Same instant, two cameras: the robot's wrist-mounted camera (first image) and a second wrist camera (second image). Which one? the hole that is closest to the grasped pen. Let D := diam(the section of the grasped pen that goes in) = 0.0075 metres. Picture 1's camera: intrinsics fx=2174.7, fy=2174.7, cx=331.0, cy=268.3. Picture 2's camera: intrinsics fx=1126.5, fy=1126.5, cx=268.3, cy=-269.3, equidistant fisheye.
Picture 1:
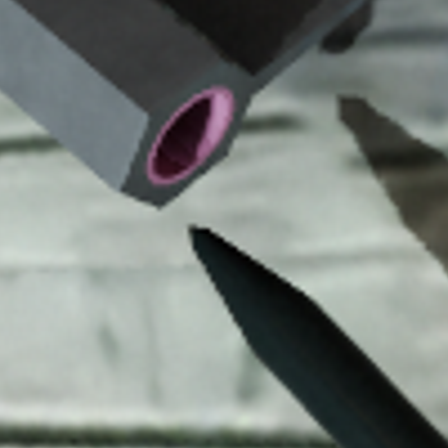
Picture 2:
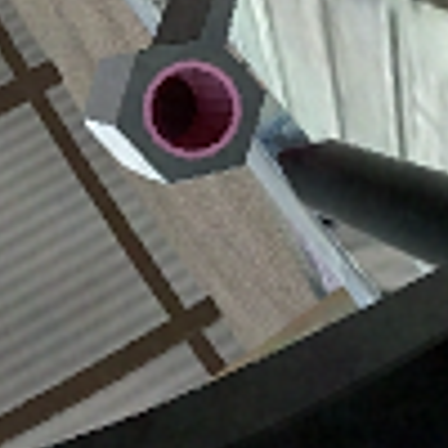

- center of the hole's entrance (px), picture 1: (190,136)
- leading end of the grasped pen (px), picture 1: (187,223)
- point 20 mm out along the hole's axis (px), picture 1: (349,271)
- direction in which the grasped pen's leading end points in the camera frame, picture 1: [-0.66, -0.69, 0.31]
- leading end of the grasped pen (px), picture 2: (280,157)
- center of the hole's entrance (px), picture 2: (192,109)
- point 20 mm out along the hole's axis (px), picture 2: (236,112)
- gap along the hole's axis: 1 mm
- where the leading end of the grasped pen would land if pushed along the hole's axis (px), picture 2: (277,156)
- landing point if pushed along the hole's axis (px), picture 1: (178,216)

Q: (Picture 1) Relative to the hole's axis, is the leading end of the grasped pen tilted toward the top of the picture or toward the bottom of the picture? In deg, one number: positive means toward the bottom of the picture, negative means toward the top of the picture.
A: -5

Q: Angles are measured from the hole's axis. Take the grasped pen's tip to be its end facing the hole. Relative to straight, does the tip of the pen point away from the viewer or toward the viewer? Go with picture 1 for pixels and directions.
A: toward

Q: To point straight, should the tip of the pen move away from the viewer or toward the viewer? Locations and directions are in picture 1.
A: away

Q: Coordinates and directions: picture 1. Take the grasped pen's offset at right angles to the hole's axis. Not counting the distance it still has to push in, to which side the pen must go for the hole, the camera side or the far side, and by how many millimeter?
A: To the camera side, 9 mm.

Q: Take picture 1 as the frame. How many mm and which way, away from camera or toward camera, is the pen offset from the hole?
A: 9 mm away from the camera.

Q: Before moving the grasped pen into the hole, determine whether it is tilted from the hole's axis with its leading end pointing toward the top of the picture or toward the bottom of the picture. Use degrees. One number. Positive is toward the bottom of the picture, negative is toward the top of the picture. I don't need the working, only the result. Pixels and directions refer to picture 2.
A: -5
